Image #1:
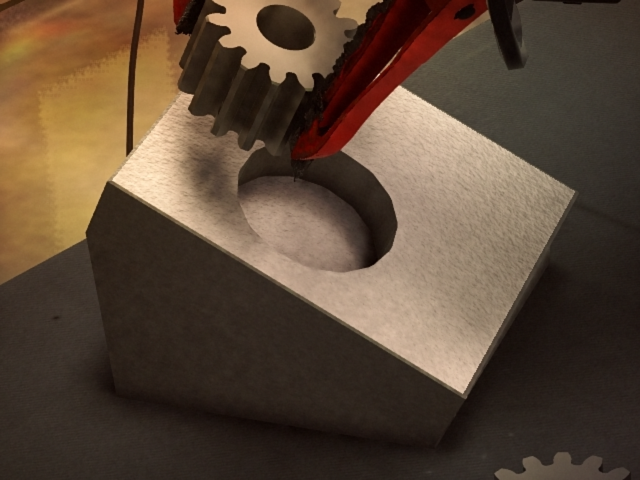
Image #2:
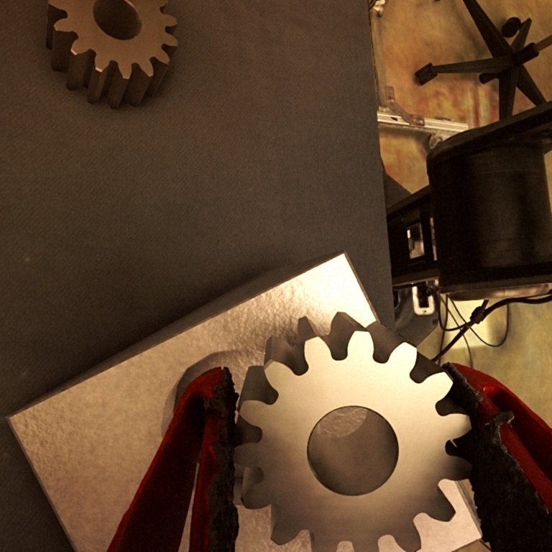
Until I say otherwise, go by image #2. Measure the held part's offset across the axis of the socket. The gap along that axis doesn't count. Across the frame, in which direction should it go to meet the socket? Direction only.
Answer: left
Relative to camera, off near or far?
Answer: Near
